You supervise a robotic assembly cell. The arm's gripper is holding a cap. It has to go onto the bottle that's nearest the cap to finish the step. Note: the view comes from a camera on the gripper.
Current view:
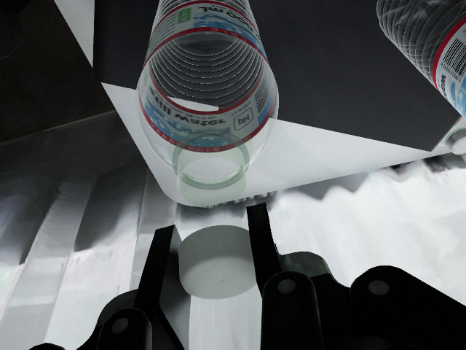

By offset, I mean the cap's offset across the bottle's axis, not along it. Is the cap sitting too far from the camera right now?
Yes
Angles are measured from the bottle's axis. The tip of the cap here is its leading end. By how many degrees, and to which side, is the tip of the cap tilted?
3° to the left
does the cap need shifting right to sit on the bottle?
no
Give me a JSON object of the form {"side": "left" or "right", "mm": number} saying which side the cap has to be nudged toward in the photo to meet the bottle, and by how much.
{"side": "left", "mm": 1.2}
